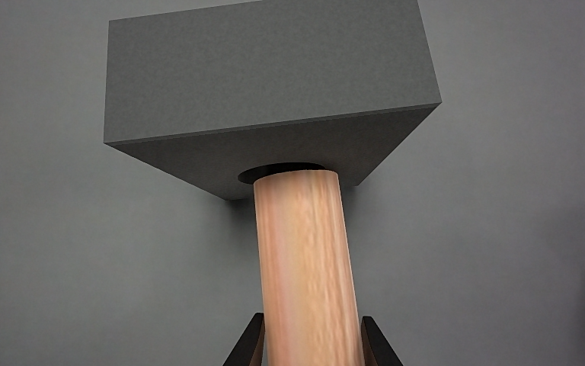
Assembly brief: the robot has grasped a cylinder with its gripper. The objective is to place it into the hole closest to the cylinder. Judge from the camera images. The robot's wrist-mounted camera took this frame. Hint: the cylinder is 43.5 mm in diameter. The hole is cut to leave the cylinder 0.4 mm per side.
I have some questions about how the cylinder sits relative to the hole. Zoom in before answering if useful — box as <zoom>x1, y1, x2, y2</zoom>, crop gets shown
<zoom>140, 56, 450, 366</zoom>
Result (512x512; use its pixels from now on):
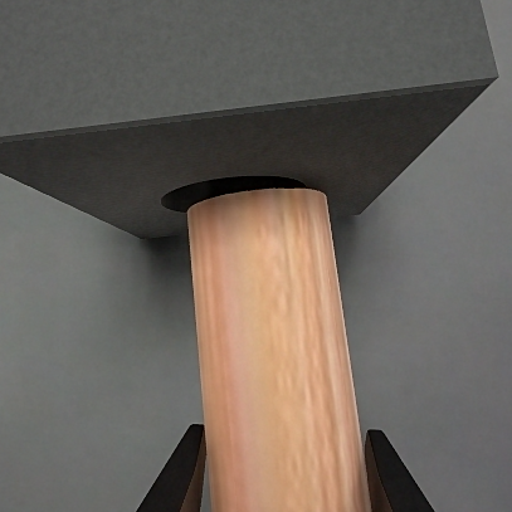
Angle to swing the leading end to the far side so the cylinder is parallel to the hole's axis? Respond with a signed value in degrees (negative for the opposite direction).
1
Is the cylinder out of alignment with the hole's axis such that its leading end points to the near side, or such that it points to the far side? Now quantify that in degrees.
near side, 1 degree
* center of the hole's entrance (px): [234, 197]
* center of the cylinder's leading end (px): [256, 205]
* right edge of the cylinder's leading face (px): [325, 198]
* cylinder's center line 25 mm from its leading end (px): [265, 285]
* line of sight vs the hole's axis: 76 degrees
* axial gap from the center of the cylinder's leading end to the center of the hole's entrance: 2.4 mm
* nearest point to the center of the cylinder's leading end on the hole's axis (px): [234, 205]
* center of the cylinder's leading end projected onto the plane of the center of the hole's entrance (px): [255, 198]
